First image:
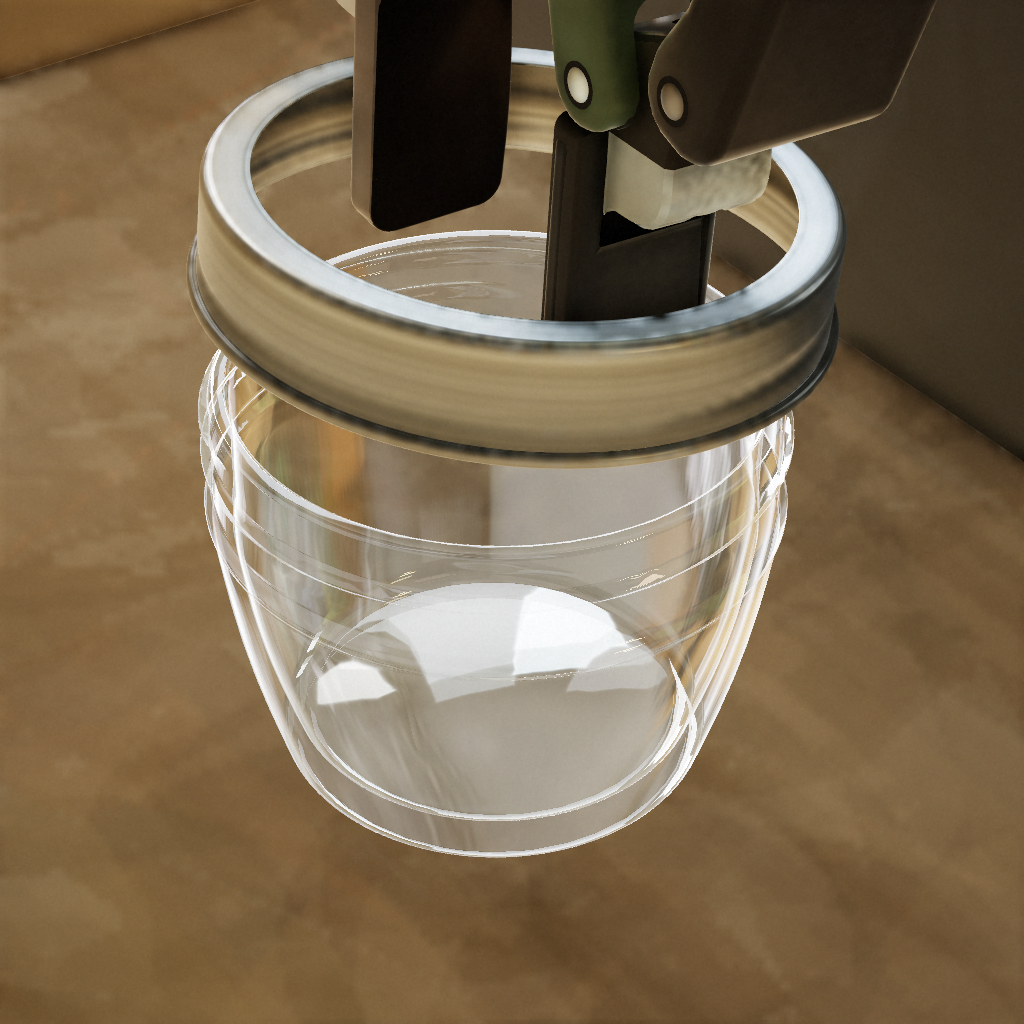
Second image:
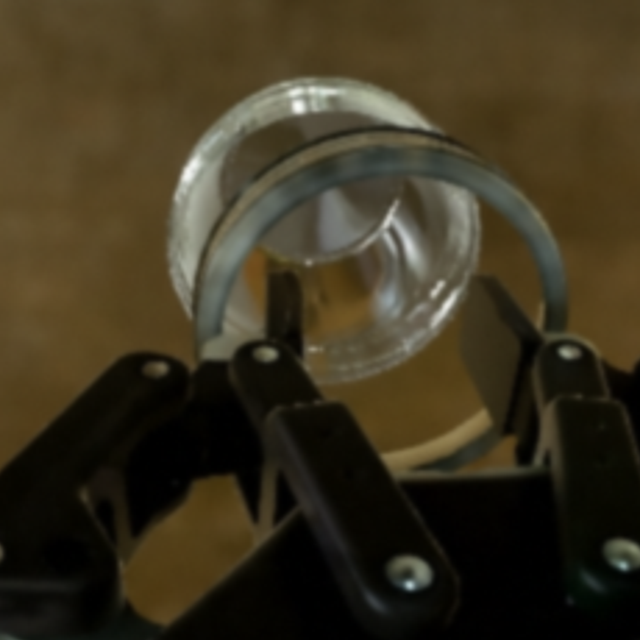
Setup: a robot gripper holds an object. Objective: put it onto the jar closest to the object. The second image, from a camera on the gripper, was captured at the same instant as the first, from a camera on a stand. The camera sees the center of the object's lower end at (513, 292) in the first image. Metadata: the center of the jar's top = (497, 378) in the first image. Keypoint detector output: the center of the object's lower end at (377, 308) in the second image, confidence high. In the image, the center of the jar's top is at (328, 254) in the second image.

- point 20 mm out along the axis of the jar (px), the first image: (498, 259)
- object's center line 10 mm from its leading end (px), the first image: (520, 227)
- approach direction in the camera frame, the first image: [-0.01, 0.80, 0.60]
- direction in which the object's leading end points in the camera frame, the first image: [-0.09, 0.83, 0.56]
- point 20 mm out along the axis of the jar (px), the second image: (336, 289)
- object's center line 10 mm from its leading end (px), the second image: (384, 325)
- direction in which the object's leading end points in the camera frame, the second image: [0.04, -0.26, 0.97]
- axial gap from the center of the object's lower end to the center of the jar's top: 21.4 mm
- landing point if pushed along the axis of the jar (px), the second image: (365, 269)
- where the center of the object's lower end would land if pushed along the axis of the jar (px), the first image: (511, 422)
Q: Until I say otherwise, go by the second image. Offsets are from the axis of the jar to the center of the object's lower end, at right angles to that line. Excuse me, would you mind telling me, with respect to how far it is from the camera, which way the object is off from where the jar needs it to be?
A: Too far from the camera
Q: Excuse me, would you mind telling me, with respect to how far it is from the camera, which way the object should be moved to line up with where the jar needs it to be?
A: Nearer the camera
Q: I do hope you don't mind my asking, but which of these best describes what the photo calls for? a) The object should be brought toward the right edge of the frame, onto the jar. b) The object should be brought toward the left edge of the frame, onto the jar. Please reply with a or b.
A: b
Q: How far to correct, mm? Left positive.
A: 8.3 mm
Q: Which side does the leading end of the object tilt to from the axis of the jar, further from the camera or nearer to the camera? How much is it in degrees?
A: 5° further
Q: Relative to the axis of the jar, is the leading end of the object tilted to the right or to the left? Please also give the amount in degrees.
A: 2° left
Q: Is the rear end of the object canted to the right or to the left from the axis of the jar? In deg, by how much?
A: 2° right
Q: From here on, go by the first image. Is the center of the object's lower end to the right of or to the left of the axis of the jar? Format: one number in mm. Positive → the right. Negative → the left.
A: 2.1
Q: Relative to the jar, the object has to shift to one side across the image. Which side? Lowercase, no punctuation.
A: left
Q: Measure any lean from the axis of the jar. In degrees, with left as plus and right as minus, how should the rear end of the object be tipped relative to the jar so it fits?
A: +5°
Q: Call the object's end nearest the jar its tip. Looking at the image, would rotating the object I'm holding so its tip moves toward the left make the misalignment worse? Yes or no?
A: Yes
